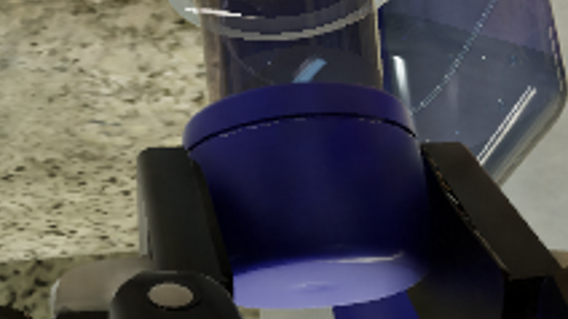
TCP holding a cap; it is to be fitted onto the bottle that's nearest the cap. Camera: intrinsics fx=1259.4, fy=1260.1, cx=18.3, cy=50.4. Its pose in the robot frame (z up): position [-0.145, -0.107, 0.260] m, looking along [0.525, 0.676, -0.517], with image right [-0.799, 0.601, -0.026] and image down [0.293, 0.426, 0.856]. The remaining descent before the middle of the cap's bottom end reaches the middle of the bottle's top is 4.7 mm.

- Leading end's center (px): (293, 121)
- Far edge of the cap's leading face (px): (296, 157)
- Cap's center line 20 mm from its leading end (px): (311, 272)
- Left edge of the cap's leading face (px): (181, 133)
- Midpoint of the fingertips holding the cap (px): (295, 210)
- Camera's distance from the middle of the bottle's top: 17.2 cm
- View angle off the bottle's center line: 61°
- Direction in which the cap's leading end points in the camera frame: [-0.02, -0.91, 0.41]
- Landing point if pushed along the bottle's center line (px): (290, 90)
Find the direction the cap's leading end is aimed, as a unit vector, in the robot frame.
[-0.04, -0.13, -0.99]
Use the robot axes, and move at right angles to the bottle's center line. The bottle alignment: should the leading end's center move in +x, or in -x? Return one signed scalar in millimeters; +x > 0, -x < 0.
-0.4
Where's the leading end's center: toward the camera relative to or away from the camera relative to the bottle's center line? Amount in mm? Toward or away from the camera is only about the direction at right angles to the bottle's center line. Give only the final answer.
Toward, 0.3 mm
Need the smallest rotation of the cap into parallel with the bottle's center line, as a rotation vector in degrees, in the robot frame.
[7, -2, 0]
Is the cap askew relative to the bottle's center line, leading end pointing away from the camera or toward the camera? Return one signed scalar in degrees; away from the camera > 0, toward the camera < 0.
-8
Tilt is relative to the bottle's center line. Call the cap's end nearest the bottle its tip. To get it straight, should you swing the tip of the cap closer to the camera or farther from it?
farther
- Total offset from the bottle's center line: 0.6 mm
